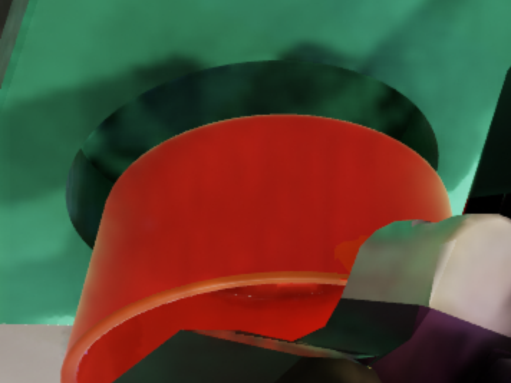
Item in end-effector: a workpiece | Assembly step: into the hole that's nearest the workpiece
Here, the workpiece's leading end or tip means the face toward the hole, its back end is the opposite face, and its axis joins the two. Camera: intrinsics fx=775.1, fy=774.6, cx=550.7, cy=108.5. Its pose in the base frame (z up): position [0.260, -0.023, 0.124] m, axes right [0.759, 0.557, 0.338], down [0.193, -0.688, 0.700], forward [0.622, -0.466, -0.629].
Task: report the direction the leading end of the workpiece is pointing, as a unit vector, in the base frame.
[0.11, 0.09, -0.99]

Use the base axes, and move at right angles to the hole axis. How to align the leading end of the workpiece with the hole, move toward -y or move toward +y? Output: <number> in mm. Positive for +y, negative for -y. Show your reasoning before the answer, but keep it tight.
Move to the right ≈ -2.8 mm, along [0.89, 0.45, 0.00]
Move further from the camera ≈ -3.0 mm, along [0.45, -0.89, 0.00]
y: -2.8 × 0.45 + -3.0 × -0.89 = 1.4 mm
So: 1.4

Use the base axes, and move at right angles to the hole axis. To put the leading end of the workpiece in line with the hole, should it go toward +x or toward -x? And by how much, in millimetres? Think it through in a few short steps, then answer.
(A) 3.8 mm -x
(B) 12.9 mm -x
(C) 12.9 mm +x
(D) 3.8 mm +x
Move to the right ≈ -2.8 mm, along [0.89, 0.45, 0.00]
Move further from the camera ≈ -3.0 mm, along [0.45, -0.89, 0.00]
x: -2.8 × 0.89 + -3.0 × 0.45 = -3.8 mm
So: A

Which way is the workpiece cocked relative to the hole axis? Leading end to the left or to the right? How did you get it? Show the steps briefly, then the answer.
Leading end at (288, 213)
20 mm back along its center line: (285, 308)
If it were straight, that would be at (303, 304)
The difference has a component of 17.9 px to the left
At about 6.19 px/mm, that's 17.9 / 6.19 = 2.9 mm
Its back end leans asin(2.9 / 20) = 8° that way, so its leading end points to the right
So: right

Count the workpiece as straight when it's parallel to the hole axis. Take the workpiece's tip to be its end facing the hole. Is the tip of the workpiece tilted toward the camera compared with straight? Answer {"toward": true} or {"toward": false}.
{"toward": true}

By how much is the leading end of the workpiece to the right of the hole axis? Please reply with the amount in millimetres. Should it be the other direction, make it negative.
2.8

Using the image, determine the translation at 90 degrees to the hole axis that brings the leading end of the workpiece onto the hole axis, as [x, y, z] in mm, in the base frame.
[-3.9, 1.4, 0.0]

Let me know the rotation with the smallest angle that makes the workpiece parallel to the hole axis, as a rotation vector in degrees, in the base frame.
[-5, 7, 0]

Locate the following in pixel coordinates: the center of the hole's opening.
(269, 189)

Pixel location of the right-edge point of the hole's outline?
(438, 161)

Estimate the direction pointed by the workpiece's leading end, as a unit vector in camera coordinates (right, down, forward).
[-0.20, -0.73, 0.65]

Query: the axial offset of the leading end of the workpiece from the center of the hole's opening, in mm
4.0 mm

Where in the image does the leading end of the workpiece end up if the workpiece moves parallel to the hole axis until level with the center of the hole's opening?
(286, 197)
